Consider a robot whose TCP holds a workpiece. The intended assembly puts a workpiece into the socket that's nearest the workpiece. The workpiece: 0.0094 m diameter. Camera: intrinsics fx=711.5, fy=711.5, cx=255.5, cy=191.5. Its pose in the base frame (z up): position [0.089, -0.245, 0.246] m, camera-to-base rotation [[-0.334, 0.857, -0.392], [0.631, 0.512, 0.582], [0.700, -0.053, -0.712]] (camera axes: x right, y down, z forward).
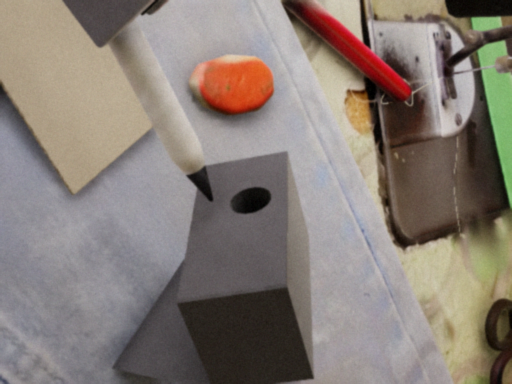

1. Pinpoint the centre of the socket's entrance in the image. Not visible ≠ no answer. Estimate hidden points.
(250, 200)
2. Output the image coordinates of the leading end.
(212, 202)
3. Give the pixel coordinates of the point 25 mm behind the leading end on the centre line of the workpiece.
(173, 129)
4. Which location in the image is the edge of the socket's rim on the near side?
(254, 212)
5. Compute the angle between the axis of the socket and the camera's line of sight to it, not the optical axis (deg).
54.6
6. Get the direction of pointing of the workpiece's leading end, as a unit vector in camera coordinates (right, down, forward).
[0.40, 0.81, 0.41]
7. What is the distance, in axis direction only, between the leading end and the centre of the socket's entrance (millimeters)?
3.9
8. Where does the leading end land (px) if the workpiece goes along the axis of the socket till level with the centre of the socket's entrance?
(216, 212)
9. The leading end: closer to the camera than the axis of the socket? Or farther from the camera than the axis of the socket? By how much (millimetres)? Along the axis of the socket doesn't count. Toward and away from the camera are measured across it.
0.5 mm closer
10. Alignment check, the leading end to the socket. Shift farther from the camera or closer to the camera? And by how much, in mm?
0.5 mm farther
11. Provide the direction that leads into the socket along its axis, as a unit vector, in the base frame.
[0.37, 0.88, -0.29]
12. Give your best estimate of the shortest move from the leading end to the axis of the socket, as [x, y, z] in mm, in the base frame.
[-6.8, 5.1, 6.7]
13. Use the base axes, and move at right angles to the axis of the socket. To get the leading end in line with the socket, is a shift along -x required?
Yes
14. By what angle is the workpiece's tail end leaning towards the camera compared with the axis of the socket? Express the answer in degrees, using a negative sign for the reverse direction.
-10.4
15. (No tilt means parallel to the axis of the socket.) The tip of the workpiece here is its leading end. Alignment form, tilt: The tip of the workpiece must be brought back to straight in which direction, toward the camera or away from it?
The tip must be brought back 10.4° away from the camera.
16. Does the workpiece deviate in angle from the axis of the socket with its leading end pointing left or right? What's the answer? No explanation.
Right
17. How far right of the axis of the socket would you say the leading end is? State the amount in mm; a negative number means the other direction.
-10.9
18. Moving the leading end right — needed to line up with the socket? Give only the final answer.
Yes
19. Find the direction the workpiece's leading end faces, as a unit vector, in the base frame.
[0.40, 0.91, -0.06]
